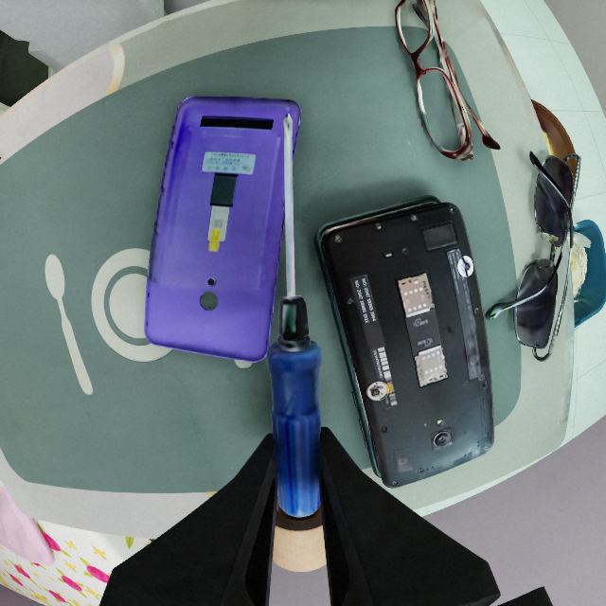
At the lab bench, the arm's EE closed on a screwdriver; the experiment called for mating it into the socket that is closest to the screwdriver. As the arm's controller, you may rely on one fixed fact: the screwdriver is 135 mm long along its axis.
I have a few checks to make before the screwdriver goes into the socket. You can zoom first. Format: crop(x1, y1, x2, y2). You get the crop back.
crop(200, 340, 460, 600)
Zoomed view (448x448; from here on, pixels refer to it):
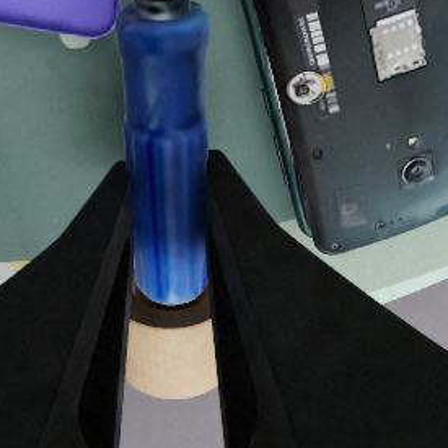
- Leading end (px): [172, 285]
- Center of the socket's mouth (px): [171, 282]
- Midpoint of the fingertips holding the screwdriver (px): [168, 176]
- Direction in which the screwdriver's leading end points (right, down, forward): [0.02, 0.97, 0.23]
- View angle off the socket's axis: 45°
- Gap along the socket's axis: 11.5 mm
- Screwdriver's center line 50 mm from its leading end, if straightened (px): [164, 97]
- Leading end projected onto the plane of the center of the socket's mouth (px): [173, 316]
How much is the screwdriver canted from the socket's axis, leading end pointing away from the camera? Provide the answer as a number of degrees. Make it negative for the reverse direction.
+5
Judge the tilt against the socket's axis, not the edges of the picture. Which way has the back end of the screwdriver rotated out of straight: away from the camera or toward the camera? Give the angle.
Toward the camera, 5°
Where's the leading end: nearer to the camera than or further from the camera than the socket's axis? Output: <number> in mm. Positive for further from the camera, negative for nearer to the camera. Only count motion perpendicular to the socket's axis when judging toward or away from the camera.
-12.4
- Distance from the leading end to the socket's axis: 12.4 mm
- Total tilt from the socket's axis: 5°
